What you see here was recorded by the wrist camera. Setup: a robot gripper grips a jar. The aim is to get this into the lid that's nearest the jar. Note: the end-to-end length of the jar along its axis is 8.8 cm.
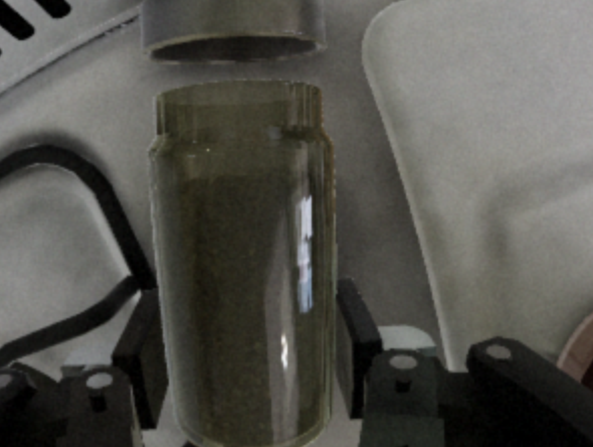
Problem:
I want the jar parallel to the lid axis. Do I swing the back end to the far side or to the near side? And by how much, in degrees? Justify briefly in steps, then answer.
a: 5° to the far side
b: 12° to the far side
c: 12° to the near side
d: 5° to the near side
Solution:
If it were straight, the jar would be seen about 86° from end-on
It's seen about 81° from end-on
Its back end leans 86 - 81 = 5° to the near side, so its leading end points to the far side
Final answer: a
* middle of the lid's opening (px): (233, 51)
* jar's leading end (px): (237, 93)
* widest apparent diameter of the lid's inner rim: 167 px
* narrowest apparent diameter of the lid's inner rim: 25 px
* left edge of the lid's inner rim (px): (150, 58)
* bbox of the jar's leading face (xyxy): [153, 78, 321, 105]
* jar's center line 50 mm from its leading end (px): (247, 293)
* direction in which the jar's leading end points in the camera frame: [-0.05, -0.96, -0.27]
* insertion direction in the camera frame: [-0.06, -0.93, -0.36]
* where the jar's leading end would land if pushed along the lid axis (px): (234, 49)
